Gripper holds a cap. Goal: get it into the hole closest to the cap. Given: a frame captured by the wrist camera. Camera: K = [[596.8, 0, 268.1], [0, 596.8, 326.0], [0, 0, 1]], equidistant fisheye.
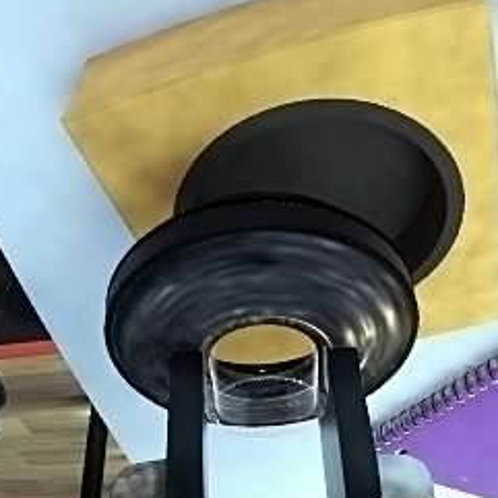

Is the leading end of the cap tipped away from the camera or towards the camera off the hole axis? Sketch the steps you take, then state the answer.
If it were straight, the cap would be seen about 49° from end-on
It's seen about 47° from end-on
Its tail end leans 49 - 47 = 2° towards the camera, so its leading end points away from the camera
Answer: away

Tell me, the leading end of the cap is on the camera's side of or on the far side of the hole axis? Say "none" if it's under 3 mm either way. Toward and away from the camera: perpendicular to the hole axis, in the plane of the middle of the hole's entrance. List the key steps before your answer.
Leading end at (260, 299), hole at (321, 226)
Gap along the axis ≈ 32.3 mm
Pushed straight in, it lands at (255, 217)
Its miss has a component of 16.9 px towards the camera
Scale that way ≈ 2.48 px/mm
Offset = 16.9 / 2.48 = 6.8 mm
Answer: camera's side

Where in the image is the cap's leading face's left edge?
(130, 314)

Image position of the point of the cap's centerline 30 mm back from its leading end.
(266, 396)

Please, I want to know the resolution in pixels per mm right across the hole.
3.3

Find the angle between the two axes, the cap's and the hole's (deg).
2 deg
